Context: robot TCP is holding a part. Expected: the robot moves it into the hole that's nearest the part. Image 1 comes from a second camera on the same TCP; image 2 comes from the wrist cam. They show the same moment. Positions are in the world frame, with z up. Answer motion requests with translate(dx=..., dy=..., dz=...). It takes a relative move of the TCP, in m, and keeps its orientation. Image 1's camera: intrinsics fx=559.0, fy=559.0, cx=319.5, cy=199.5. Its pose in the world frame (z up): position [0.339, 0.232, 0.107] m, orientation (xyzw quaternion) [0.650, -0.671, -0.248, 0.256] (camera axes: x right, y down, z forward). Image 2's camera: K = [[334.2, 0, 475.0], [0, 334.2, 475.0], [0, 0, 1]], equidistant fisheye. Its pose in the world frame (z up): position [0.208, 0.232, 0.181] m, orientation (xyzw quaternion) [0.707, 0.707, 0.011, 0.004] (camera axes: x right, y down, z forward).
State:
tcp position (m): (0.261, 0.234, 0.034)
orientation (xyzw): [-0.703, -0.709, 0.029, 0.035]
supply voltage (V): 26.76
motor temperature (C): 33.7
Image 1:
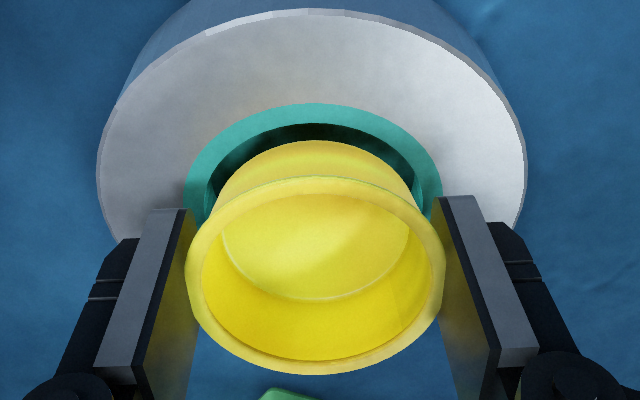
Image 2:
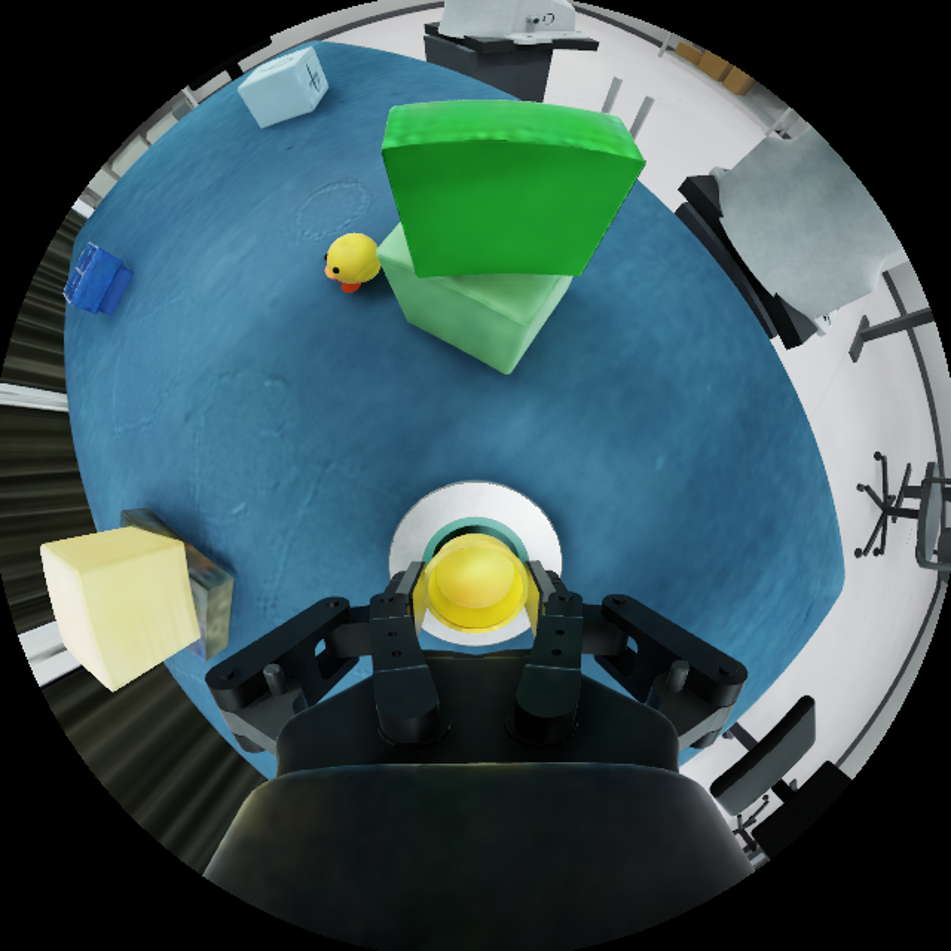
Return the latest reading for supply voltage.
26.76 V

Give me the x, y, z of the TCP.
(0.261, 0.234, 0.034)
